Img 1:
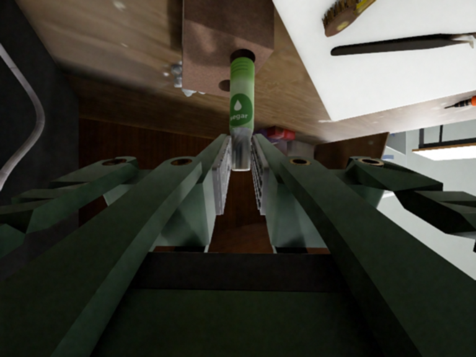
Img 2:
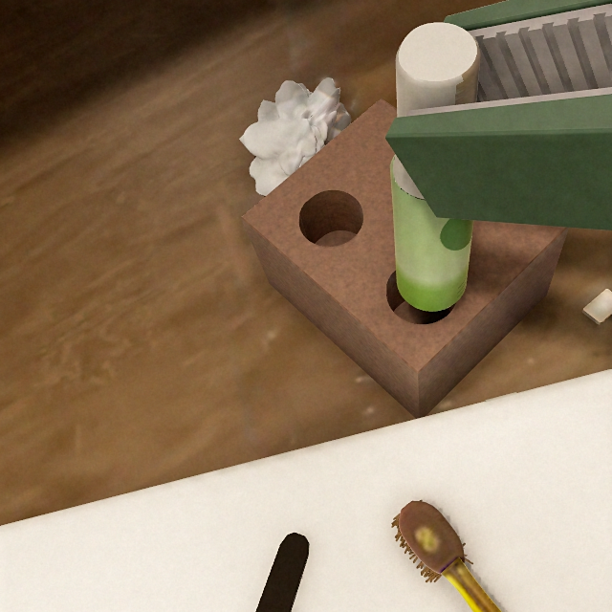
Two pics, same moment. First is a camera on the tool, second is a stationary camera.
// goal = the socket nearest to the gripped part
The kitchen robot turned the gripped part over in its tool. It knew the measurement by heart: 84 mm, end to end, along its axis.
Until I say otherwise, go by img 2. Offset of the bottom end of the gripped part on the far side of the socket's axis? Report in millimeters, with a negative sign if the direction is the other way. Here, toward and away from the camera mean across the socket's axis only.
-1.0
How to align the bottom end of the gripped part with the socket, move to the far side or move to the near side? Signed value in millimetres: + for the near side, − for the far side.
-1.0
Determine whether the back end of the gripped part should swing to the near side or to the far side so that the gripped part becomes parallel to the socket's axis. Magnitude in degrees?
Far side, 1°
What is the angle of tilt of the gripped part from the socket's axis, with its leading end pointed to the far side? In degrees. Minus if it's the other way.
1
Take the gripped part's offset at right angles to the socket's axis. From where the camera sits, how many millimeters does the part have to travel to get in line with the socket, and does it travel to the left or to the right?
2.7 mm, to the left
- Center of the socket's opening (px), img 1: (242, 59)
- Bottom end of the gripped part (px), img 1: (242, 65)
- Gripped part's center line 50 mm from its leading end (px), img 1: (242, 127)
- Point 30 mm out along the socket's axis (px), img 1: (242, 96)
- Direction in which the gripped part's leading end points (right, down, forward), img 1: [0.00, -1.00, 0.02]
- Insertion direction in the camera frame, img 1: [0.00, -1.00, 0.00]
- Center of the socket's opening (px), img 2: (421, 291)
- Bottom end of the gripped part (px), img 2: (431, 282)
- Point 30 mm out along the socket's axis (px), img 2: (420, 236)
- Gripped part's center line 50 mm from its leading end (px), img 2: (435, 175)
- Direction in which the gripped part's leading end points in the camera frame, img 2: [0.15, 0.43, 0.89]
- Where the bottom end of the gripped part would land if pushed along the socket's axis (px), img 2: (431, 294)
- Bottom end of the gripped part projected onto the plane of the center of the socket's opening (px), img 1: (242, 56)
